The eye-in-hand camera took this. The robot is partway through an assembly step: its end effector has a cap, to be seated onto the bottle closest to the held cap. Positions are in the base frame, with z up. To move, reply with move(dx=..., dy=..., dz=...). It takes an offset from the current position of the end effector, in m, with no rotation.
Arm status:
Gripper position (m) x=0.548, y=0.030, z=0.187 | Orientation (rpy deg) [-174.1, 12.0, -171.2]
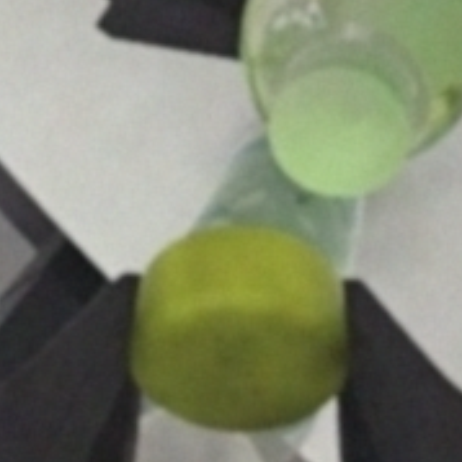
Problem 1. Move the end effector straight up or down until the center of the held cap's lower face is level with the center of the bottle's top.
move(dx=0.000, dy=0.000, dz=-0.036)

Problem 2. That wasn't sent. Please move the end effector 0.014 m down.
move(dx=0.000, dy=0.000, dz=-0.014)
